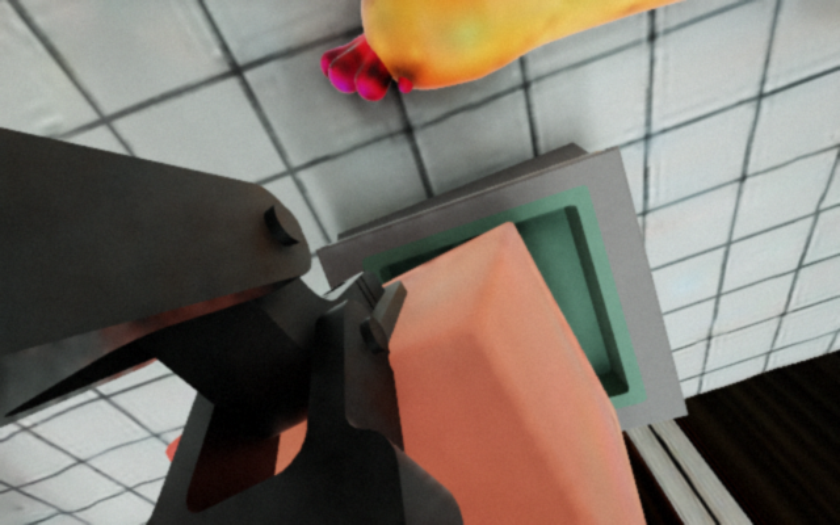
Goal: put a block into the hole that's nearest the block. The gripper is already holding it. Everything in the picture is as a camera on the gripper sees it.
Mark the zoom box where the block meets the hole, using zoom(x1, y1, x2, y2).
zoom(220, 35, 710, 525)
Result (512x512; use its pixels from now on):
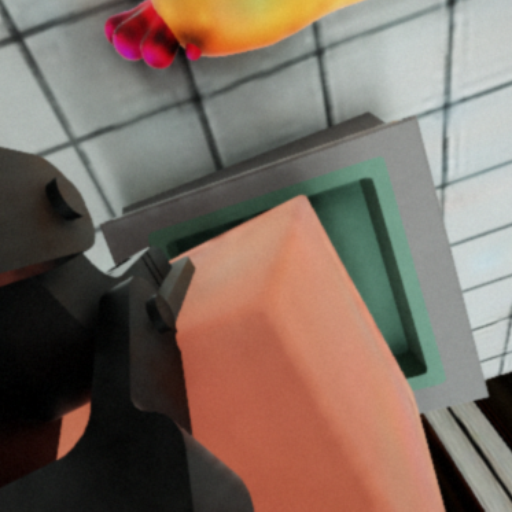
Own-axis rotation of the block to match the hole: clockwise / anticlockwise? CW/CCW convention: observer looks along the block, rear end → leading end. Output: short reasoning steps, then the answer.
Across its leading end, its midline runs from [203, 242] to [308, 423]
Matched to the hole, that would run from [221, 235] to [289, 426]
So it's rolled about 11° anticlockwise
Answer: Clockwise
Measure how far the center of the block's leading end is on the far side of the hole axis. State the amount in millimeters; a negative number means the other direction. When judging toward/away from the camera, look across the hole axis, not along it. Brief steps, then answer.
Leading end at [257, 336], hole at [297, 308]
Gap along the axis ≈ 9.9 mm
Pushed straight in, it lands at [256, 323]
Its miss has a component of 7.4 px further from the camera
Scale that way ≈ 2.81 px/mm
Offset = 7.4 / 2.81 = 2.6 mm
Answer: +2.6
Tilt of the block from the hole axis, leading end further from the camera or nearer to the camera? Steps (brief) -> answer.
Leading end at [257, 336]
30 mm back along its center line: [236, 398]
If it were straight, that would be at [261, 387]
The difference has a component of 8.3 px further from the camera
At about 3.72 px/mm, that's 8.3 / 3.72 = 2.2 mm
Its rear end leans asin(2.2 / 30) = 4° that way, so its leading end points nearer to the camera
Answer: Nearer
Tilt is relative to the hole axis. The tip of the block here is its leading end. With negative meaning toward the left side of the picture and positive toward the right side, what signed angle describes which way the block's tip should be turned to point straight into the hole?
-13°
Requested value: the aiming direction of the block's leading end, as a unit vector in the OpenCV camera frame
[0.28, -0.30, 0.91]
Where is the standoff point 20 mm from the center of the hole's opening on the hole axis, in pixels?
[306, 333]
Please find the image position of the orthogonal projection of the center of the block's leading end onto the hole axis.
[301, 319]
